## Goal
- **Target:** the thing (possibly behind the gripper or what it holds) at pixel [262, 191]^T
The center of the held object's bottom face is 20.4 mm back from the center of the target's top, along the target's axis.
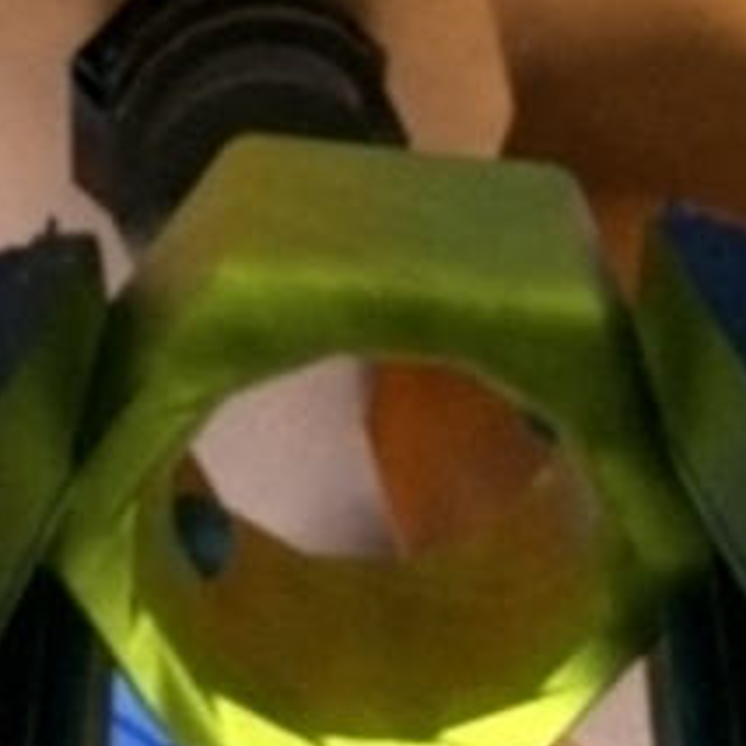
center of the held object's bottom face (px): x=372, y=392
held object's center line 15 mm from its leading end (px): x=375, y=548
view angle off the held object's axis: 30°
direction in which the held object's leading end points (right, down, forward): [-0.06, -0.41, 0.91]
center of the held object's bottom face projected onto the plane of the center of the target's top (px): x=323, y=242
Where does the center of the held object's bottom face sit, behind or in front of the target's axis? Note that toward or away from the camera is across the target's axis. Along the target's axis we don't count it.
behind
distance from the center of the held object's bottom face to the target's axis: 5.5 mm
